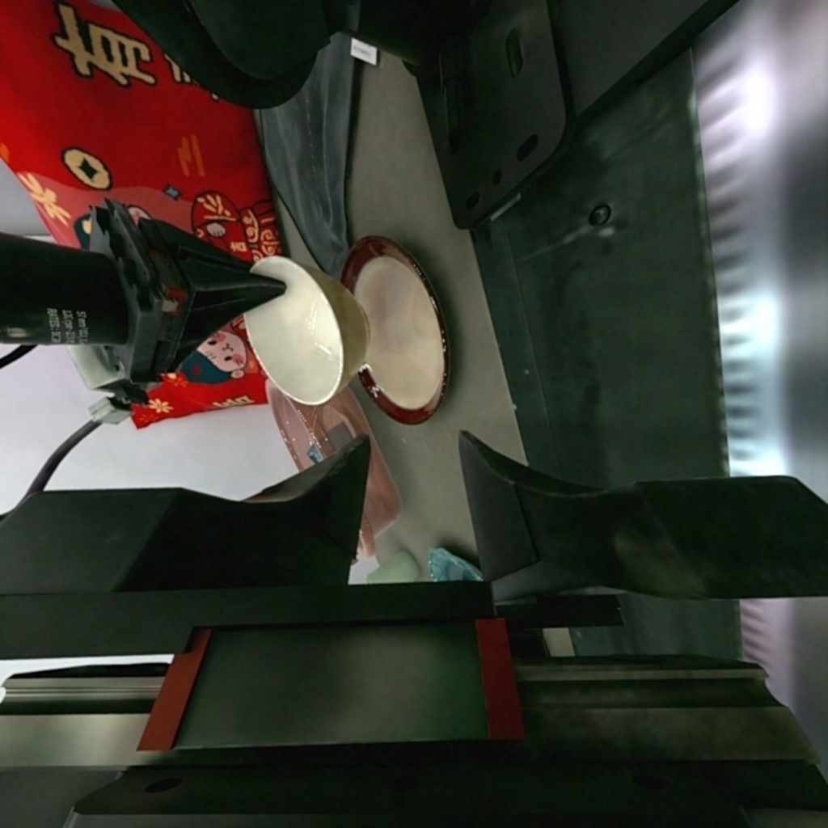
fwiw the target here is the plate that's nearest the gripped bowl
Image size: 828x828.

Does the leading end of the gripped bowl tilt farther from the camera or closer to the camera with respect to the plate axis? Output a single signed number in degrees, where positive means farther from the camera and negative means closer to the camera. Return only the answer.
22
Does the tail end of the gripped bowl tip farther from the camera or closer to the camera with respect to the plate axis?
closer
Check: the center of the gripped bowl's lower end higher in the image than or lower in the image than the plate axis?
higher
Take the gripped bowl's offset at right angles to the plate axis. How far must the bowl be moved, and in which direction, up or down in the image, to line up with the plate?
25 mm down
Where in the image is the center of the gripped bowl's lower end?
(343, 328)
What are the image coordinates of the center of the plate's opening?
(381, 344)
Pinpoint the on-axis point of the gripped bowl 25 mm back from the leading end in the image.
(325, 332)
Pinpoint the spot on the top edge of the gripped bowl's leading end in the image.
(332, 292)
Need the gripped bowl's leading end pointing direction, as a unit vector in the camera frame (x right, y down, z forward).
[0.48, -0.40, 0.78]
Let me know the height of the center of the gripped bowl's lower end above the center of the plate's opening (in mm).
39
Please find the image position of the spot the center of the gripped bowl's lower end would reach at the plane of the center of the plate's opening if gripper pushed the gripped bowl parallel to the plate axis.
(375, 321)
